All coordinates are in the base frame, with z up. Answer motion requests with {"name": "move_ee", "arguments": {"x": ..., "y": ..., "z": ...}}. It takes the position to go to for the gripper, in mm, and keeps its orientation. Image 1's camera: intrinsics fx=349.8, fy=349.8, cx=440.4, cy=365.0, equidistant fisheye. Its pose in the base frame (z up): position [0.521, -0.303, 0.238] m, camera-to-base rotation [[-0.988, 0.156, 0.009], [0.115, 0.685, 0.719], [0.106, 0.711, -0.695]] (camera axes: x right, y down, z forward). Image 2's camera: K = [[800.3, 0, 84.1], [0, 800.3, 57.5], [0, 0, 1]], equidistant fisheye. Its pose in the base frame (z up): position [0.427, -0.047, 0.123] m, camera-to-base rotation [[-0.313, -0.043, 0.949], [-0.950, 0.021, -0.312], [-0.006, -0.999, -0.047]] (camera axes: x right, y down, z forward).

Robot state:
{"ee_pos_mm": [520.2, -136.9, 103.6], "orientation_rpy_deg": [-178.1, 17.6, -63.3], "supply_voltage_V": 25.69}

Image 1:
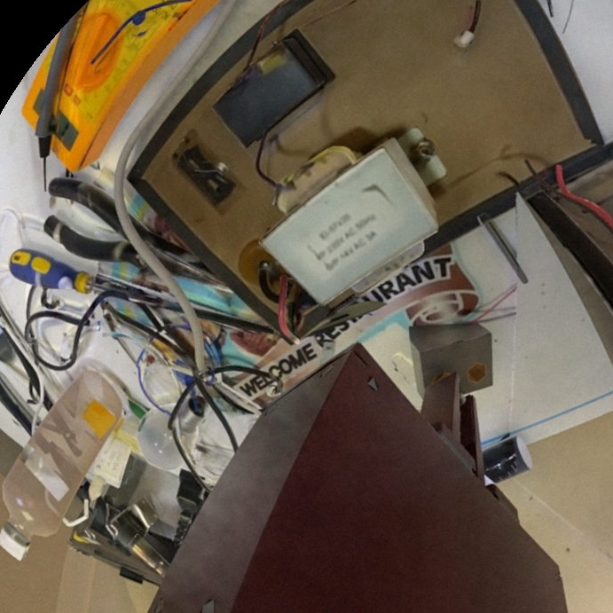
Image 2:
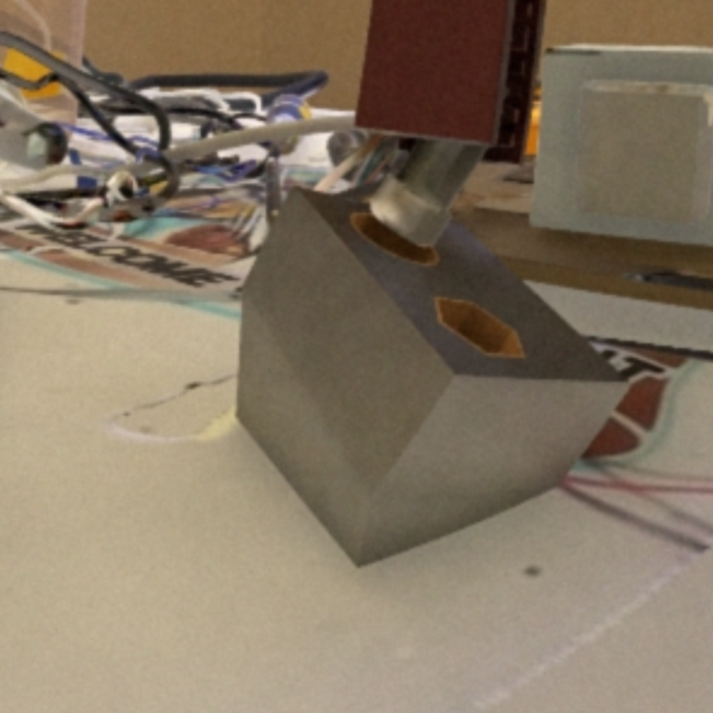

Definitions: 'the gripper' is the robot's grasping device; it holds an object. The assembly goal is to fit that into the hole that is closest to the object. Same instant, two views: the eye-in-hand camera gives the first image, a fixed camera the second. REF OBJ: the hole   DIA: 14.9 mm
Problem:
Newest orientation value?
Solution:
[-178.1, 17.6, -63.3]
